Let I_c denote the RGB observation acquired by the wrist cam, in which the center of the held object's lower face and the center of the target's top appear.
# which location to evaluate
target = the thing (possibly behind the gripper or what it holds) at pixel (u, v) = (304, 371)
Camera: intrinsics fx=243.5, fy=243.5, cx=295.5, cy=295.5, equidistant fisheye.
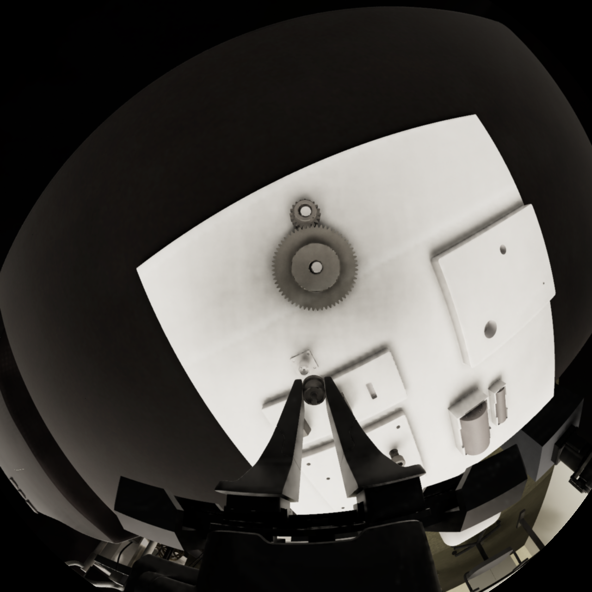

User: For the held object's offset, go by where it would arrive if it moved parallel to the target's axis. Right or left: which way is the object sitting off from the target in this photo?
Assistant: right
